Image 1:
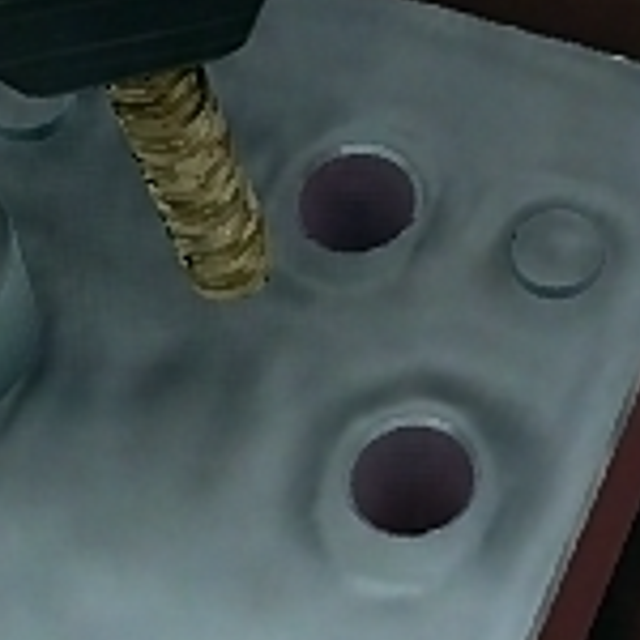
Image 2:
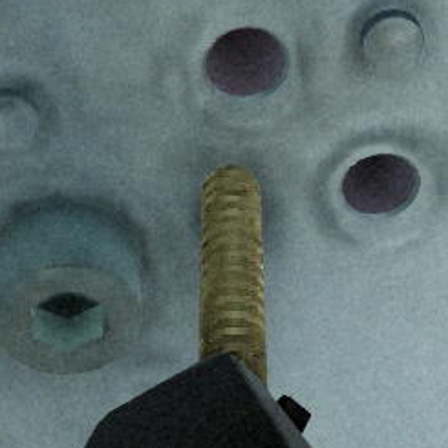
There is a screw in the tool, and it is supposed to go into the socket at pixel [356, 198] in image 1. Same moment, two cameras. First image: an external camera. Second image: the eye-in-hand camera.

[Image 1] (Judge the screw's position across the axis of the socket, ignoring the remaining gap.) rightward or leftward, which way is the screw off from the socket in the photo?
leftward
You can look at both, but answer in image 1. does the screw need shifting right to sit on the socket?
yes
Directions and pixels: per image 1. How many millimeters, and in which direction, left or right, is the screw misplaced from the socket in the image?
7 mm, left
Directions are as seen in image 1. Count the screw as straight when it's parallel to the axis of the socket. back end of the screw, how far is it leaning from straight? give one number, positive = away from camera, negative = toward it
+2°
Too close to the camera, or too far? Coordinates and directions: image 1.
Too close.
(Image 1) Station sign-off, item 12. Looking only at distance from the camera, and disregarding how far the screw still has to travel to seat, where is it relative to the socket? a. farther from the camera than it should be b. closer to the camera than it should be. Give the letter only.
b
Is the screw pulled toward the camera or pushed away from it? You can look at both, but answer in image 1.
pulled
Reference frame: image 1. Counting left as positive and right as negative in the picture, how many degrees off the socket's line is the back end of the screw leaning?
6°
